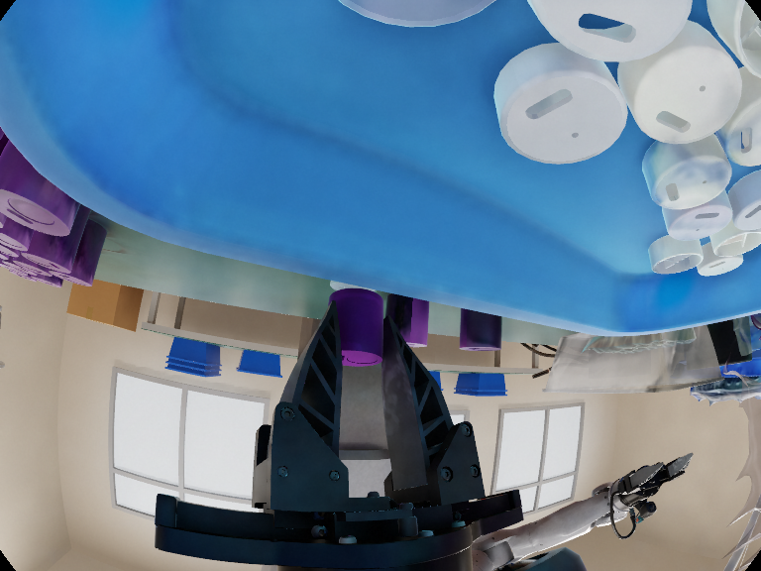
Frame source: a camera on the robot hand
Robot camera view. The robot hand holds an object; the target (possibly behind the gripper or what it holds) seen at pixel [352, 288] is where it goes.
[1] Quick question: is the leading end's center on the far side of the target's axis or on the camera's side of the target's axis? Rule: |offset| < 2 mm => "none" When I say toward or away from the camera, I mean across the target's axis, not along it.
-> none
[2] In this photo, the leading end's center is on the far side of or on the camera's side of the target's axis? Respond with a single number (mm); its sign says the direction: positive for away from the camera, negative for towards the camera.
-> 0.1
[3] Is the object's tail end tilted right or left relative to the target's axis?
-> Right
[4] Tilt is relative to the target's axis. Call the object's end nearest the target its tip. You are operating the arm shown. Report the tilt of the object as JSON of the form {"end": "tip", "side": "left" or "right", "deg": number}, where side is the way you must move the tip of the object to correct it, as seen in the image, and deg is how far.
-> {"end": "tip", "side": "right", "deg": 2.2}
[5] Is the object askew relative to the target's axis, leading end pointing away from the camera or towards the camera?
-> Away
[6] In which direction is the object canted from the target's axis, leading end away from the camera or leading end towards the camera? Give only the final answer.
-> Away
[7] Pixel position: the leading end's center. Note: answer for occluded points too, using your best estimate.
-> (356, 300)
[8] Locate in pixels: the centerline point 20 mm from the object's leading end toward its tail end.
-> (354, 338)
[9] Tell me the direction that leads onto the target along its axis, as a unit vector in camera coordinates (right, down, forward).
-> [0.08, -0.96, 0.27]
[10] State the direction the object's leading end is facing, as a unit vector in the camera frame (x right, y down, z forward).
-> [0.02, -0.88, 0.48]
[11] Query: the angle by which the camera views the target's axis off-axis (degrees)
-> 75.2
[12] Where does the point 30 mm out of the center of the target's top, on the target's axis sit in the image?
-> (346, 348)
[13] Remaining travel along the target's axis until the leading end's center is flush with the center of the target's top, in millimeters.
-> 6.0 mm
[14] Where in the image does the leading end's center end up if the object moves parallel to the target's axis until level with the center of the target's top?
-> (357, 289)
